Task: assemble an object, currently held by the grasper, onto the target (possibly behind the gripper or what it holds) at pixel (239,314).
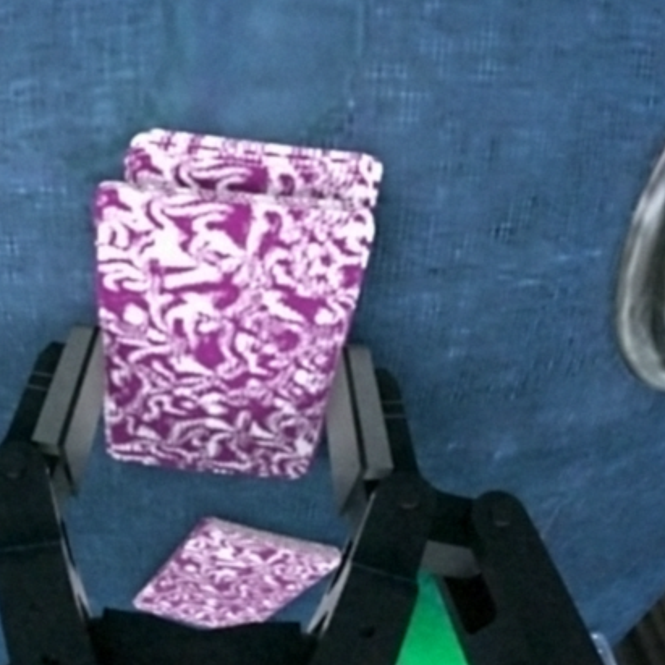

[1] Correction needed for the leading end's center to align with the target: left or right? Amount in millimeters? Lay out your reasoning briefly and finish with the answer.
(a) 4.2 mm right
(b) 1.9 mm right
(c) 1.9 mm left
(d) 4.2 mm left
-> Leading end at (218, 351), target at (239, 314)
Gap along the axis ≈ 11.2 mm
Pushed straight on, it lands at (221, 325)
Its miss has a component of 16.1 px left
Scale that way ≈ 3.82 px/mm
Offset = 16.1 / 3.82 = 4.2 mm
=> a

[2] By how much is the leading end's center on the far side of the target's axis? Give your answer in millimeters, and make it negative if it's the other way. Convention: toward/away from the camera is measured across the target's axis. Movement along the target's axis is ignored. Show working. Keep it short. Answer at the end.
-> Leading end at (218, 351), target at (239, 314)
Gap along the axis ≈ 11.2 mm
Pushed straight on, it lands at (221, 325)
Its miss has a component of 12.4 px away from the camera
Scale that way ≈ 3.06 px/mm
Offset = 12.4 / 3.06 = 4.1 mm
=> 4.1

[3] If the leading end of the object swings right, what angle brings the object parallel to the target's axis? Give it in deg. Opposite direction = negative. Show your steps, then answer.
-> Leading end at (218, 351)
10 mm back along its center line: (215, 378)
If it were straight, that would be at (215, 377)
The difference has a component of 0.4 px right
At about 4.32 px/mm, that's 0.4 / 4.32 = 0.1 mm
Its rear end leans asin(0.1 / 10) = 1° that way, so its leading end points left
=> 1

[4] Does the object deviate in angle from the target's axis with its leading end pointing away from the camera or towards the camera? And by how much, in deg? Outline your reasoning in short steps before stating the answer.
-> Leading end at (218, 351)
10 mm back along its center line: (215, 378)
If it were straight, that would be at (215, 377)
The difference has a component of 1.0 px away from the camera
At about 3.13 px/mm, that's 1.0 / 3.13 = 0.3 mm
Its rear end leans asin(0.3 / 10) = 2° that way, so its leading end points towards the camera
=> Towards, 2°

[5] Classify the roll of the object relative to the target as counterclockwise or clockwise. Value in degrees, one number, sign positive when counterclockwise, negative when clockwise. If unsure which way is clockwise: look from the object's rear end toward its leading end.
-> 1

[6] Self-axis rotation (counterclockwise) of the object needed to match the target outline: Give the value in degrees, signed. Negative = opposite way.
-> -1

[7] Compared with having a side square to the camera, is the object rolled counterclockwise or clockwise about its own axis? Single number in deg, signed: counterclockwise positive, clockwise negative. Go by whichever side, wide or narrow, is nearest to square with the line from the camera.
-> 1

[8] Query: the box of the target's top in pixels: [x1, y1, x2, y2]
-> [133, 139, 378, 437]
